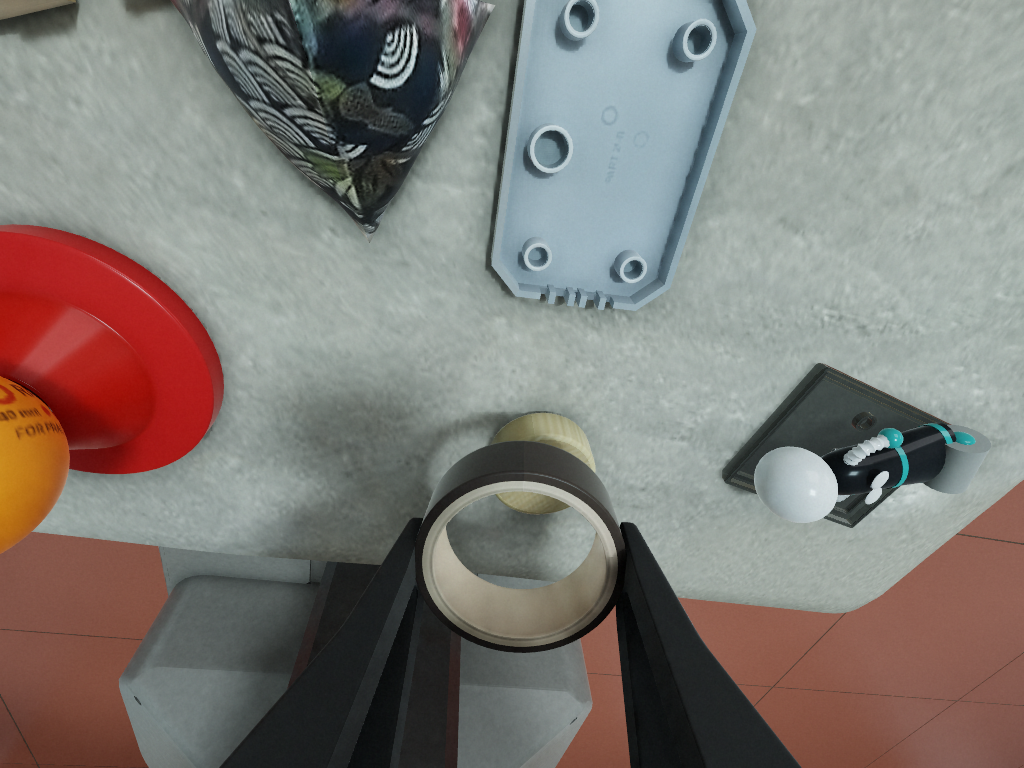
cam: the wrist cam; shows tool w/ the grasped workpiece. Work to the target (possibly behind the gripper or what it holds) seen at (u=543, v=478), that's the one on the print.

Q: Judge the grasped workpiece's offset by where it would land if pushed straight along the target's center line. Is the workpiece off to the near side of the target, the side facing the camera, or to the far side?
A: near

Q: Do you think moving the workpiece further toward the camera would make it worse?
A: Yes

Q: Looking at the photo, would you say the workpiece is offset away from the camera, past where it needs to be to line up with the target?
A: No

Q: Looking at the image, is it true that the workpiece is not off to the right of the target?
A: Yes

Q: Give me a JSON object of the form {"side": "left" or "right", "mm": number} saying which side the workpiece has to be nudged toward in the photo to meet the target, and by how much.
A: {"side": "right", "mm": 8}

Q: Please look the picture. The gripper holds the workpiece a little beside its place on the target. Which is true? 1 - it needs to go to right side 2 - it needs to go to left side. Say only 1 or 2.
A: 1

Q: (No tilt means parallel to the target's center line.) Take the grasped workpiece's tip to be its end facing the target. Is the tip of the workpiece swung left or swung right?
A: It's swung right.

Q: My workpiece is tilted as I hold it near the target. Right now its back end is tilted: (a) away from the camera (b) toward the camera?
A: b
